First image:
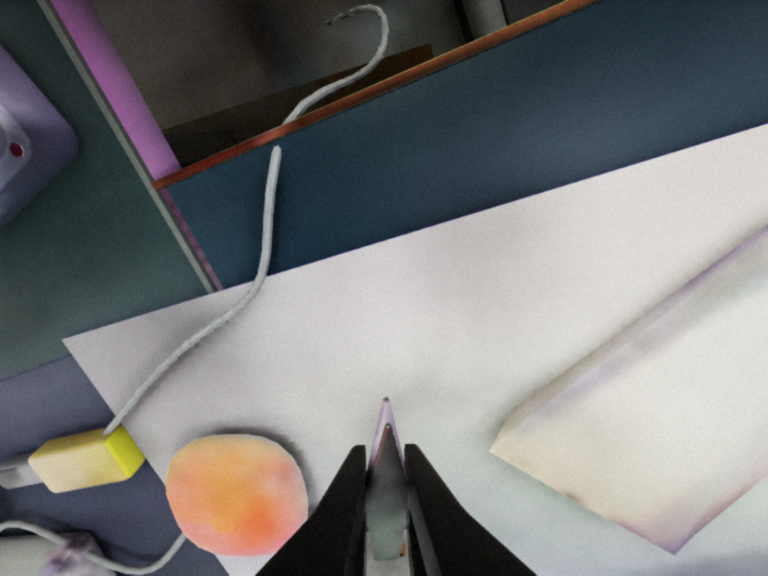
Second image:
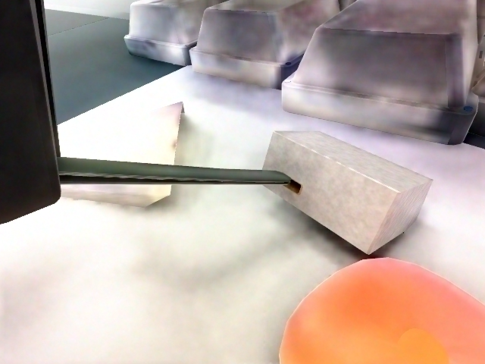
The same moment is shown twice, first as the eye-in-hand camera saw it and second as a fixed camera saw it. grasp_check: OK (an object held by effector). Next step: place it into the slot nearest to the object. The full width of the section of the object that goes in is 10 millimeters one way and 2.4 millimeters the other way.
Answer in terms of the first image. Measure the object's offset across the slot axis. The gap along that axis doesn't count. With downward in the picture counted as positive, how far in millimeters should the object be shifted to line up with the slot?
-2.8 mm

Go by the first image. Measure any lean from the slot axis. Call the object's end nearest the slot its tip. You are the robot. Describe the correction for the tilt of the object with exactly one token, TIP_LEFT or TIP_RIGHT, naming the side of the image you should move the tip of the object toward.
TIP_RIGHT

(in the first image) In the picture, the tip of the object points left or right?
left

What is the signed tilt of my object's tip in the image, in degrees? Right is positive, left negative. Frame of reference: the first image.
-15°

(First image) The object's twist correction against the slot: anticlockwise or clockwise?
The twist correction is clockwise.
